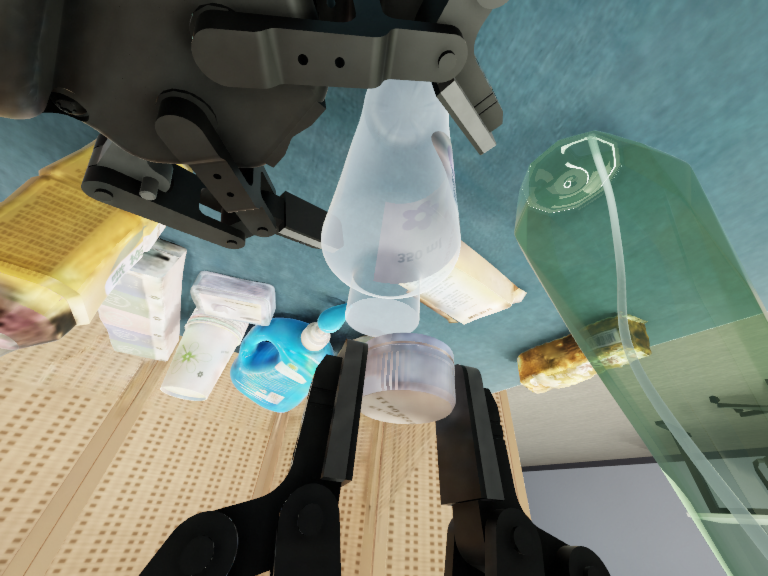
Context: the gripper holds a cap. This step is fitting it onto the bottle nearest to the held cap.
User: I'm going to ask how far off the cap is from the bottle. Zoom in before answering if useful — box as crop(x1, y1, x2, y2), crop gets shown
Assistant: crop(320, 290, 500, 470)
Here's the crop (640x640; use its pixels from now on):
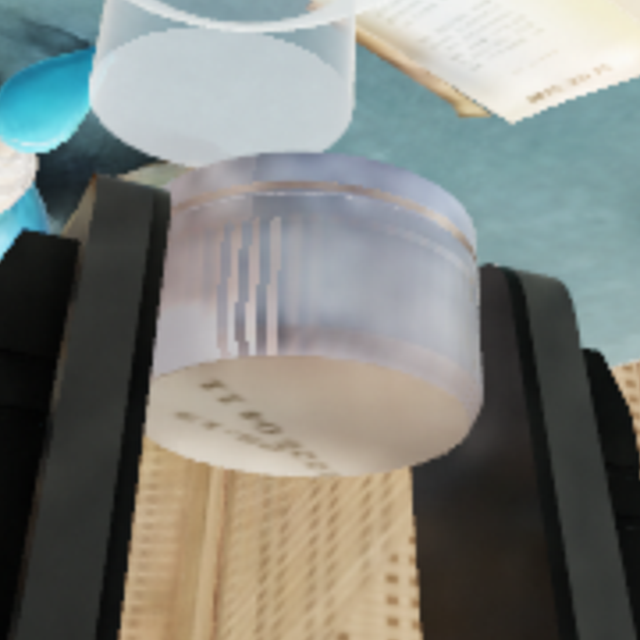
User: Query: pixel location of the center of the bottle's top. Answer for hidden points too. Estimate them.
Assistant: [219, 105]
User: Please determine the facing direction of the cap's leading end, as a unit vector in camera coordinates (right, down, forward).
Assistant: [0.06, -0.75, 0.66]
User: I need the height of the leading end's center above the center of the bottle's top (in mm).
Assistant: 8.0 mm
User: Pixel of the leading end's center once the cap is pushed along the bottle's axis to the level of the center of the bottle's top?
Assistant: [305, 170]
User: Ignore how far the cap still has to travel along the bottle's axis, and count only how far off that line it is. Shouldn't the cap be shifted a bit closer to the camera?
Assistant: Yes
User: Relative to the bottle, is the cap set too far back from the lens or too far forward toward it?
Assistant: Too far back from the lens, 11.4 mm.
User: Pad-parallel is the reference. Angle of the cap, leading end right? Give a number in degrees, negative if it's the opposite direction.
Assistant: -0.3
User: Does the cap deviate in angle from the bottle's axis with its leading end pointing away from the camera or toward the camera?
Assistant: Away
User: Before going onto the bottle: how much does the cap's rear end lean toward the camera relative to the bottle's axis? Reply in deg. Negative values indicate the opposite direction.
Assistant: 3.0
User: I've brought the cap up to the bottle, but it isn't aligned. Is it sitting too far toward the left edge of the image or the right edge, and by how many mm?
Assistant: The right edge, 8.8 mm
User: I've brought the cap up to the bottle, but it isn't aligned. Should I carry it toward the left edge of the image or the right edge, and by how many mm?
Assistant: The left edge, 8.8 mm
